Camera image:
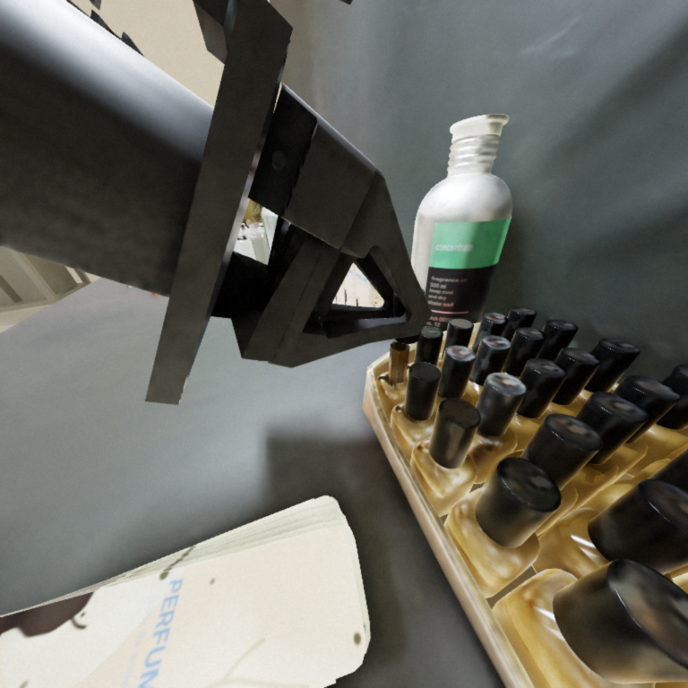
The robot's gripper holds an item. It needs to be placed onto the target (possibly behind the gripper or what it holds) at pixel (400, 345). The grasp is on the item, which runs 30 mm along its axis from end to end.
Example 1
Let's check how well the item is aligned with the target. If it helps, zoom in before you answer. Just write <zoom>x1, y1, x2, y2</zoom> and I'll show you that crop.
<zoom>360, 300, 460, 400</zoom>
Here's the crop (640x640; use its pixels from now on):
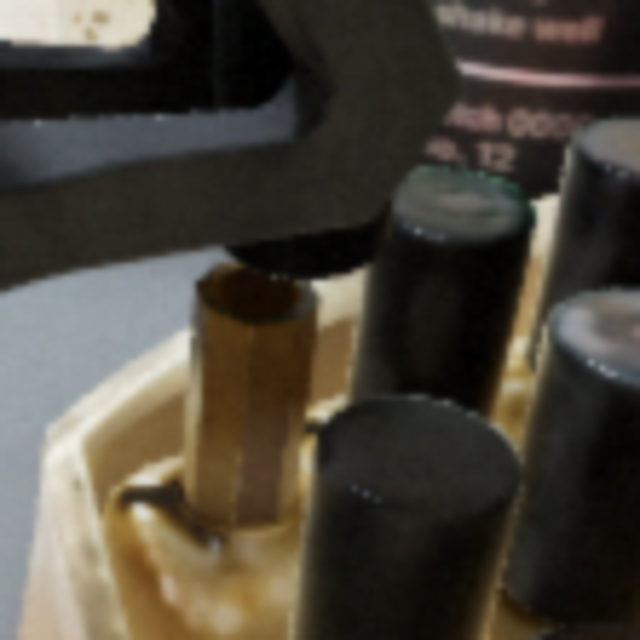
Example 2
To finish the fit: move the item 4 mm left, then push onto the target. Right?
Not yet. Swing the item's tail end 3° right and 4° away from the camera, pivoting on its bottom. Then make that move, and guide it straight on.
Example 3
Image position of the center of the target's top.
(256, 290)
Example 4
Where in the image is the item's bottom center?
(302, 236)
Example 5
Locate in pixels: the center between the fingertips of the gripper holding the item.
(342, 122)
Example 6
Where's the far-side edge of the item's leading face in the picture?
(305, 191)
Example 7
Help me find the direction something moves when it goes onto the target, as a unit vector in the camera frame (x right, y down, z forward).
[0.06, 0.84, 0.53]
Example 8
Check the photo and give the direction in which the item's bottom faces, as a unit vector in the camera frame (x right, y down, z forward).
[0.13, 0.81, 0.57]
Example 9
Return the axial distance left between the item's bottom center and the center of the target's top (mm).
7
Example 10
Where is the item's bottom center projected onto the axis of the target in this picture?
(262, 232)
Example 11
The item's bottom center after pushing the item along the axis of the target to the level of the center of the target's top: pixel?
(295, 295)
